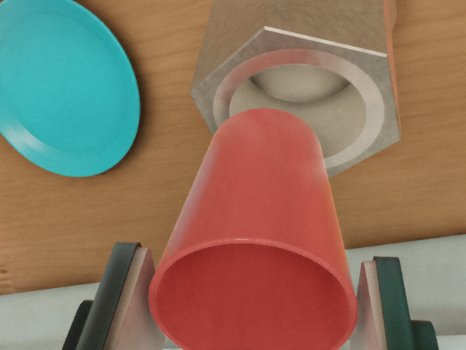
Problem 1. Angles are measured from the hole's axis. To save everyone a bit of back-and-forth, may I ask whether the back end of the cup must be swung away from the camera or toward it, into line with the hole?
Away
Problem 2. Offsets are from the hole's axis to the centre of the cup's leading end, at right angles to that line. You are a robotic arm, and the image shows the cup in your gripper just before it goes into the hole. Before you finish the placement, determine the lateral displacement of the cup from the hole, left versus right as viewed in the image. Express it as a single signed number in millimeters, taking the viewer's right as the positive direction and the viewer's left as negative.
-7.6 mm
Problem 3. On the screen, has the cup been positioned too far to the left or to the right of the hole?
It has been positioned too far to the left.
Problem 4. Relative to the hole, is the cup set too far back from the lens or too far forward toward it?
Too far back from the lens, 6.4 mm.
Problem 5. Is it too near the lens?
No
